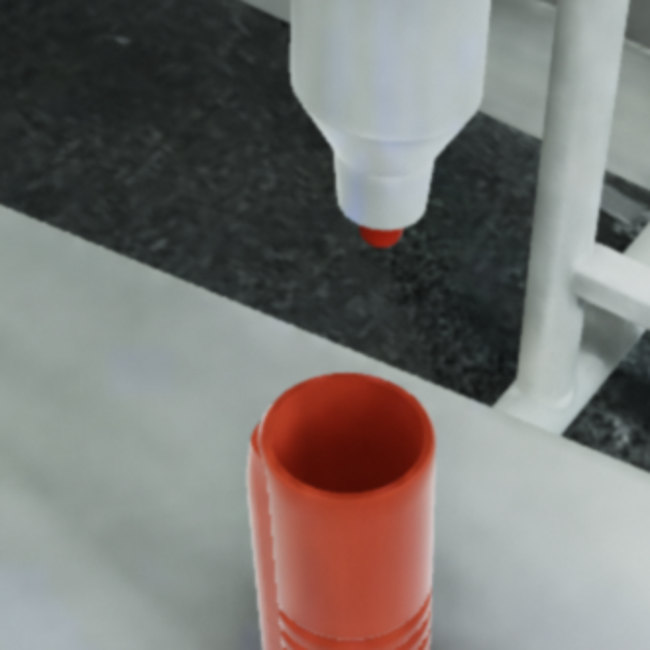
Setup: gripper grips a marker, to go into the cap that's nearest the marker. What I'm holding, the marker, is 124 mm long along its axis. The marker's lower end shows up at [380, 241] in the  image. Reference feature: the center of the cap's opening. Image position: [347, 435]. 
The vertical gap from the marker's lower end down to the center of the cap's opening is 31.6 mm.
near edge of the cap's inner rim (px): [347, 495]
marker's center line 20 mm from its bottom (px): [389, 38]
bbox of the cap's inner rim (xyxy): [270, 379, 424, 494]
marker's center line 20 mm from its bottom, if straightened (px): [382, 49]
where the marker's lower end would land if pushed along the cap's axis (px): [377, 477]
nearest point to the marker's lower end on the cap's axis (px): [346, 196]
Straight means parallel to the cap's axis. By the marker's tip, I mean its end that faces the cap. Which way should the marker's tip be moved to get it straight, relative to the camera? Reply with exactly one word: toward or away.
away
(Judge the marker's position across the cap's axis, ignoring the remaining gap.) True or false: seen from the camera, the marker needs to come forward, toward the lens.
False
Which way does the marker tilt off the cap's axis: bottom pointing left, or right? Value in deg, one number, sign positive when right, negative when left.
-1
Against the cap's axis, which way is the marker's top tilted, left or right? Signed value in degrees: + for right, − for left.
1
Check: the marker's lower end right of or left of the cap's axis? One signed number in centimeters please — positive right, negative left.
0.3
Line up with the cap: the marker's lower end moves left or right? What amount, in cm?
left, 0.3 cm
